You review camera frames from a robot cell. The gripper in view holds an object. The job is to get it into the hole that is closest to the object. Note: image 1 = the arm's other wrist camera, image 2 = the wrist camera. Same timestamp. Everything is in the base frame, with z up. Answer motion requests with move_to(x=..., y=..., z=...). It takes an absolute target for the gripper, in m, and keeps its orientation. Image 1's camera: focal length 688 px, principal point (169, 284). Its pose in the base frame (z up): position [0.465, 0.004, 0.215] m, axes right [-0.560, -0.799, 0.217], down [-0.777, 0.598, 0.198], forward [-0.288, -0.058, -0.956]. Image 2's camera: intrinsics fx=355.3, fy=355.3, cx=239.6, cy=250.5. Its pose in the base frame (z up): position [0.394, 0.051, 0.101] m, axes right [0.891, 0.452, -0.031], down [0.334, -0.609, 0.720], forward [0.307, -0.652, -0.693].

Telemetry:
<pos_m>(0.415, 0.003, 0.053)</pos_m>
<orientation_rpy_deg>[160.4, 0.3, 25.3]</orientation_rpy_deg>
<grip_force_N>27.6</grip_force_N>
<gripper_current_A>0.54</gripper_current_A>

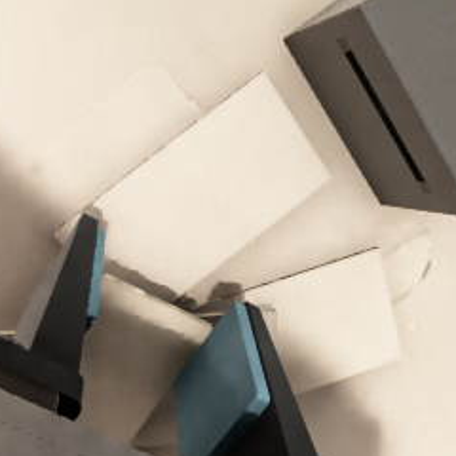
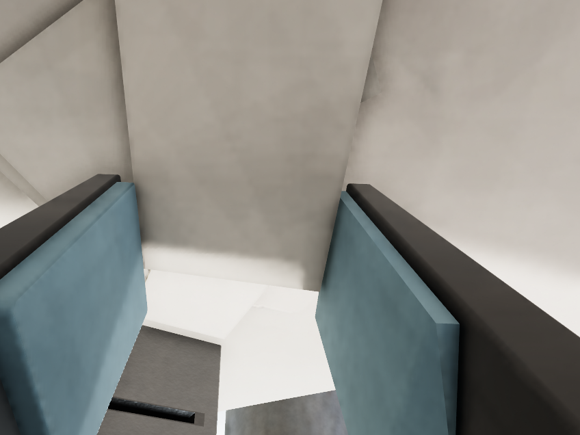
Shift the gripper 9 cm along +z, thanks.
move_to(x=0.415, y=0.003, z=0.143)
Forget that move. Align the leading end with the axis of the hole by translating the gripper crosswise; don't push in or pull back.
move_to(x=0.417, y=0.003, z=0.056)
